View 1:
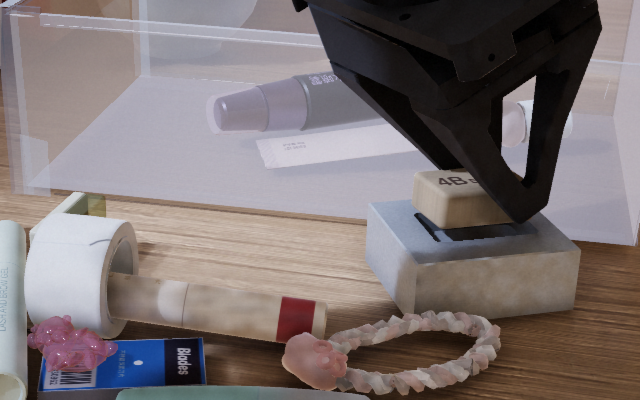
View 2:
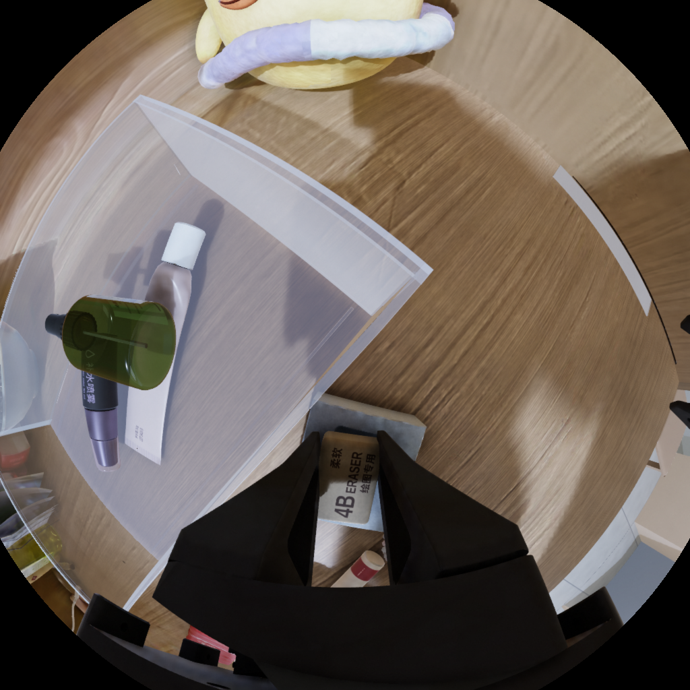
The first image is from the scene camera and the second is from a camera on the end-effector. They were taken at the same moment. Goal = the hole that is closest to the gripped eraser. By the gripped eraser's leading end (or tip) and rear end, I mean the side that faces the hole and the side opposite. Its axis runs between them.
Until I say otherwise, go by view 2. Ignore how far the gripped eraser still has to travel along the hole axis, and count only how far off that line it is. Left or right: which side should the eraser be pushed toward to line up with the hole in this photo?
right
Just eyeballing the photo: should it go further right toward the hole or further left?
It should go further right.
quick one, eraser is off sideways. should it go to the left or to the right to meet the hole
to the right
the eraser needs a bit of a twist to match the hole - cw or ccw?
cw
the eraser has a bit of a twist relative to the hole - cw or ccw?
ccw
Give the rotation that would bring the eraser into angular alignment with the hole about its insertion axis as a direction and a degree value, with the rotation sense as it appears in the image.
clockwise 6 deg
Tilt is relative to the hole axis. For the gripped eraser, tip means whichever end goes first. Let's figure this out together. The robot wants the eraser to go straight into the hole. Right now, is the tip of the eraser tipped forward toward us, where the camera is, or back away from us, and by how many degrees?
Back away from us, 3 degrees.
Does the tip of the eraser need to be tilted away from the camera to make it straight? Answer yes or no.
no
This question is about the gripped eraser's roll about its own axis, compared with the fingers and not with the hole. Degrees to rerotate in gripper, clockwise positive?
-10°
